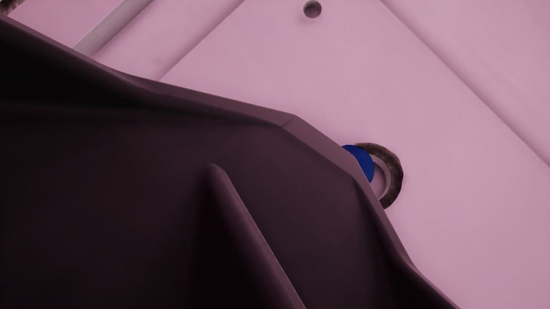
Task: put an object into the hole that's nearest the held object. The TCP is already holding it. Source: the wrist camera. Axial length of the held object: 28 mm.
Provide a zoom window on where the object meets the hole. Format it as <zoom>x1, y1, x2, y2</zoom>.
<zoom>270, 100, 420, 250</zoom>
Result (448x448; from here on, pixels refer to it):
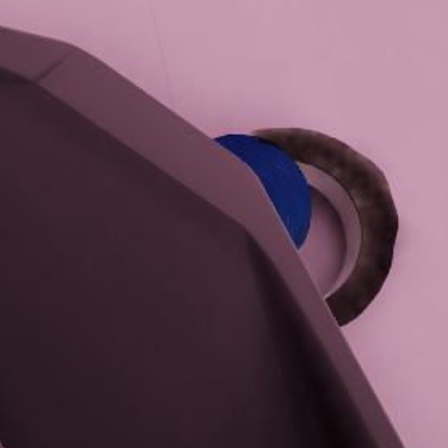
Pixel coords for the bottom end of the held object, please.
(243, 203)
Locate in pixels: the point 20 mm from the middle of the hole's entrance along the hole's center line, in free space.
(314, 204)
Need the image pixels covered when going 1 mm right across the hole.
17.1
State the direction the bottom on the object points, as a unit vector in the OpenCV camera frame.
[0.46, -0.12, 0.88]
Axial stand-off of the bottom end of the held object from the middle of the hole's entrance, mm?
Unclear from nearly end-on: roughly 1 to 14 mm. A look from the side would settle it.
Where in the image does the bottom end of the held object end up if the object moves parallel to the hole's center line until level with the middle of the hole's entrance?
(240, 209)
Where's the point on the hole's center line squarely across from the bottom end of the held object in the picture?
(291, 229)
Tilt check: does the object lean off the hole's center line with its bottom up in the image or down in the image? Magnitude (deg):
Unclear from this view: probably between 33° up and 5° up. A closer look or another angle would help.
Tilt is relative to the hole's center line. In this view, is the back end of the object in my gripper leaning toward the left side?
Yes
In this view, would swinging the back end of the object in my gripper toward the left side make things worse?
Yes
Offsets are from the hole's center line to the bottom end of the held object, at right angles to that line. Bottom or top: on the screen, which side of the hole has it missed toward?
top
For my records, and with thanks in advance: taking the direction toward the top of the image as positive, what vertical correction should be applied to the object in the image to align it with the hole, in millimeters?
-1.5 mm
